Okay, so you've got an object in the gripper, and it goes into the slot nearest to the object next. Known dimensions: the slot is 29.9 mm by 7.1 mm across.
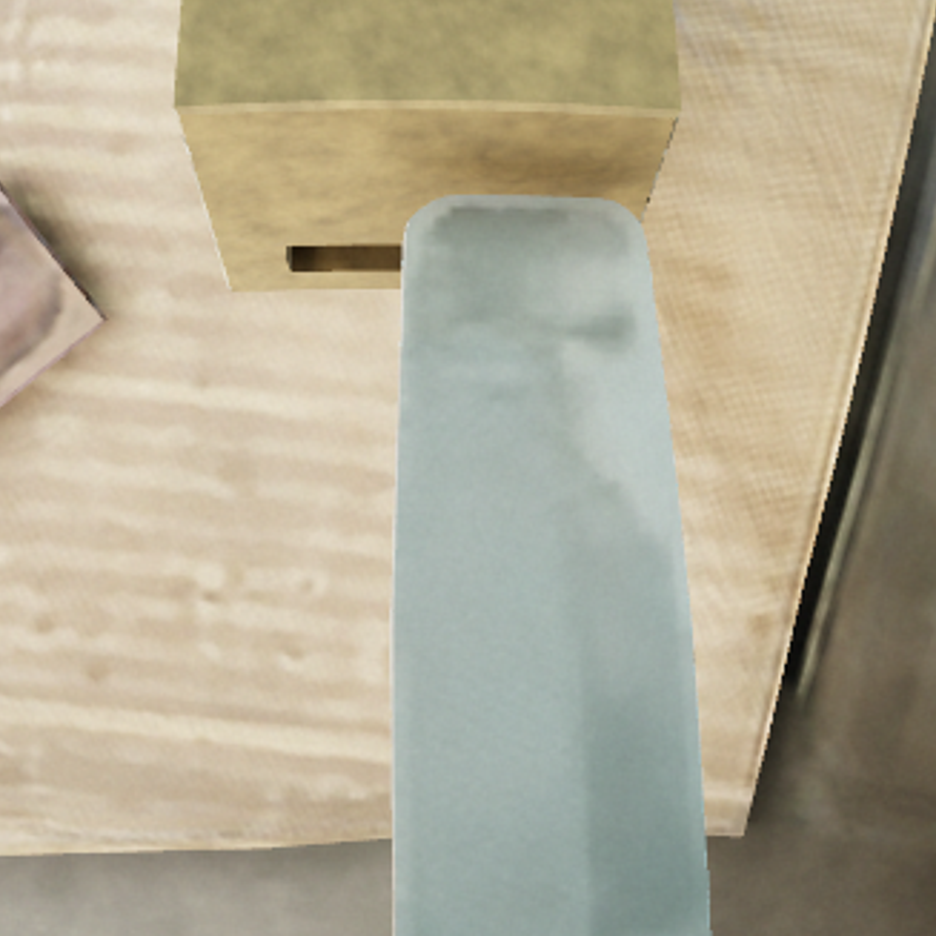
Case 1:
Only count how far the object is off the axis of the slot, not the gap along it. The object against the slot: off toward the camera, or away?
toward the camera
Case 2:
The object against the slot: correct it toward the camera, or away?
away
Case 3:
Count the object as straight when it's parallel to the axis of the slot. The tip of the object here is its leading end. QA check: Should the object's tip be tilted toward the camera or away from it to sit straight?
The tip should be tilted 11° toward the camera.
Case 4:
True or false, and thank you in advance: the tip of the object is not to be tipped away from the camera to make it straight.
True
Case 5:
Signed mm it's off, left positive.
-11 mm
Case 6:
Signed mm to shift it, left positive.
11 mm
